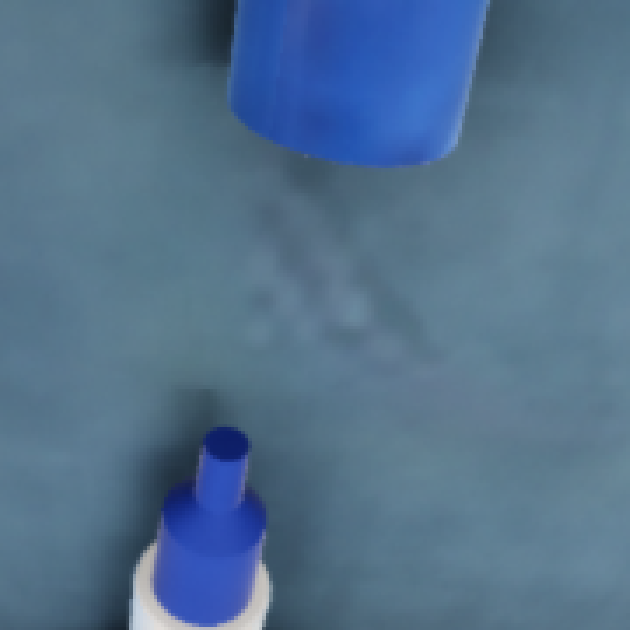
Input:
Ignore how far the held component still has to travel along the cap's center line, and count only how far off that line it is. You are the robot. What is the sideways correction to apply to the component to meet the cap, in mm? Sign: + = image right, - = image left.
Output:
+4.5 mm
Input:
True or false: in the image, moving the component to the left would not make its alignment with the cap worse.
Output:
False
